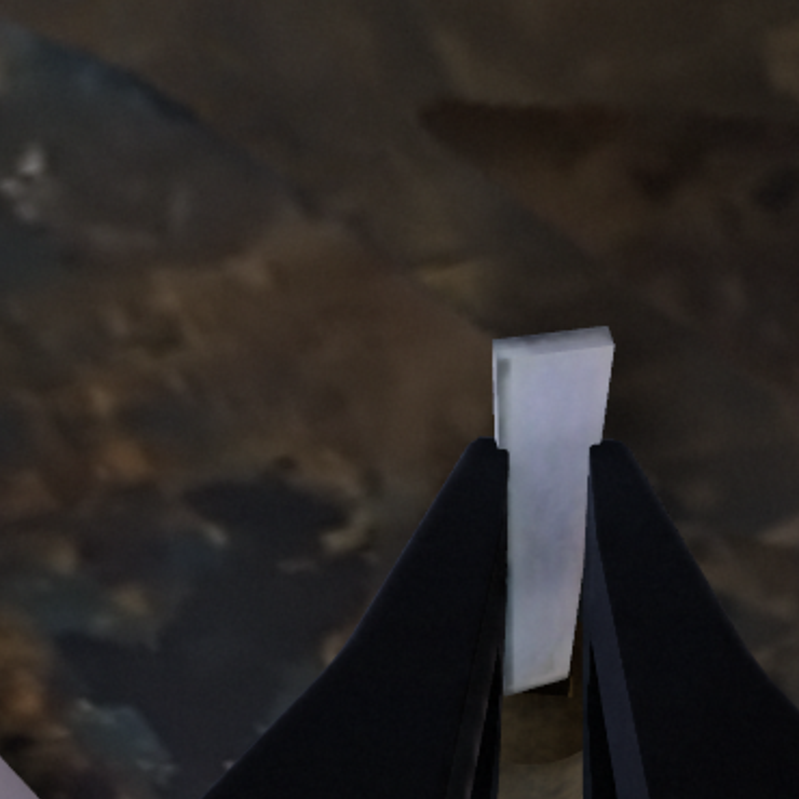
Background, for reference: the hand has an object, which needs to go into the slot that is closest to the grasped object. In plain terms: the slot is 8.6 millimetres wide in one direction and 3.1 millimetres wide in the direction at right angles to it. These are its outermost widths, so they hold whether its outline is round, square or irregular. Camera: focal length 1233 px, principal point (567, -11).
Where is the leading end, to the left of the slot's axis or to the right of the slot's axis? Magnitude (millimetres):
right, 0.7 mm
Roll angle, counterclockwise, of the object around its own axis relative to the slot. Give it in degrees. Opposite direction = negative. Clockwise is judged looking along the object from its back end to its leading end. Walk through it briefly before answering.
Across its leading end, its midline runs from (501, 684) to (564, 675)
Matched to the slot, that would run from (501, 678) to (565, 681)
So it's rolled about 12° counterclockwise
Final answer: 12
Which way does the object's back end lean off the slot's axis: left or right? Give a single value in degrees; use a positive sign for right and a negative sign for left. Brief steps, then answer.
Leading end at (533, 680)
30 mm back along its center line: (547, 417)
If it were straight, that would be at (568, 412)
The difference has a component of 20.4 px left
At about 12.33 px/mm, that's 20.4 / 12.33 = 1.7 mm
Its back end leans asin(1.7 / 30) = 3° that way, so its leading end points right
Final answer: -3
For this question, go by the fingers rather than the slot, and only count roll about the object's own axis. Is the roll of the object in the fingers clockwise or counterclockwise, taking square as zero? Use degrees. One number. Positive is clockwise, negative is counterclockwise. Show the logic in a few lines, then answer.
Across its leading end, its midline runs from (501, 684) to (564, 675)
Square in the fingers, that would run from (501, 679) to (565, 681)
So it's rolled about 11° counterclockwise
Final answer: -11
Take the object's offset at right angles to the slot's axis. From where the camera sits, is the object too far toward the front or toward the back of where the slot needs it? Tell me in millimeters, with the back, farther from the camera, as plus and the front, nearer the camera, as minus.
-1.6 mm
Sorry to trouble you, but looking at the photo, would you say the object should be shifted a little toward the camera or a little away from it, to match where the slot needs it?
away
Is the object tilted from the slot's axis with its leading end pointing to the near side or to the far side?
far side
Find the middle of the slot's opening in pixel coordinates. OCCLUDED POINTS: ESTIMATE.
(526, 677)
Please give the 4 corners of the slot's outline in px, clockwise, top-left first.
(481, 659), (572, 667), (572, 697), (478, 689)
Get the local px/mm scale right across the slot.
10.9
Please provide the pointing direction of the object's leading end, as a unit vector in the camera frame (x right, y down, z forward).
[-0.05, 0.92, 0.38]
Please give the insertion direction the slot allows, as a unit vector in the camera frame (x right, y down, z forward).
[-0.11, 0.93, 0.36]
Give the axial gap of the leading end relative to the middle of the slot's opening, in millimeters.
1.7 mm
